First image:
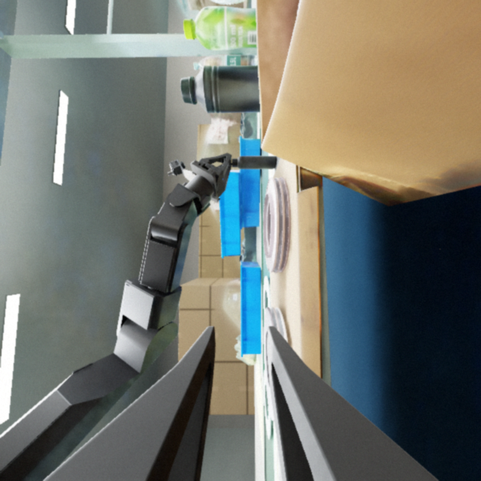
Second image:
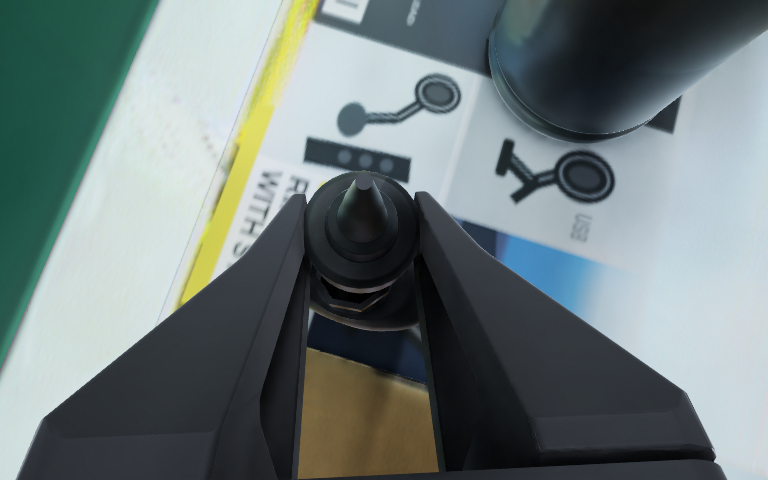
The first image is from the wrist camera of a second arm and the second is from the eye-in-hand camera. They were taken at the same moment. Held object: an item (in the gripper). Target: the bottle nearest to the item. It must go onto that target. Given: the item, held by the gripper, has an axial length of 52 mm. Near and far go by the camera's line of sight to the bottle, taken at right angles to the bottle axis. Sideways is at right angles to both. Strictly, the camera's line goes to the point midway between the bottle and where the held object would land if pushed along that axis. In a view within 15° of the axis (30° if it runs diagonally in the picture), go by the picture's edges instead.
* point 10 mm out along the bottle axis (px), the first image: (228, 162)
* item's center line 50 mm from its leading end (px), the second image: (363, 185)
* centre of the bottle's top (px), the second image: (352, 267)
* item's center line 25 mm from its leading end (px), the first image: (221, 160)
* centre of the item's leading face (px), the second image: (361, 239)
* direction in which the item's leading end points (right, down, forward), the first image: [1.00, -0.01, 0.01]
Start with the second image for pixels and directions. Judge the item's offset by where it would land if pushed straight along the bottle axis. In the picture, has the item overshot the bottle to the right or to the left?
It has overshot to the right.
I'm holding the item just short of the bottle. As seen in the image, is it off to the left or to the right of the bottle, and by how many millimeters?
To the right, 2 mm
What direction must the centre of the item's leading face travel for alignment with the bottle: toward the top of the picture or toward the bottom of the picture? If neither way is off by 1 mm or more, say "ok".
down
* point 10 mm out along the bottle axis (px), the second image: (351, 262)
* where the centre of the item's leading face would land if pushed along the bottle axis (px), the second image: (361, 241)
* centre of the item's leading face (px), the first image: (231, 160)
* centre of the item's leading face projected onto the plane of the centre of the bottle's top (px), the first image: (232, 160)
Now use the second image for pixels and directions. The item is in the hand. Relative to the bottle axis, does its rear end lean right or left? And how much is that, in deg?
right, 1°
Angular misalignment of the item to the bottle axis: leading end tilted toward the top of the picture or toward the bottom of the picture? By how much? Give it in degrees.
up, 1°
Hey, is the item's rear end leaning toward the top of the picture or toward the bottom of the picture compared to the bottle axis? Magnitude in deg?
down, 1°
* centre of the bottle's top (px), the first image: (232, 162)
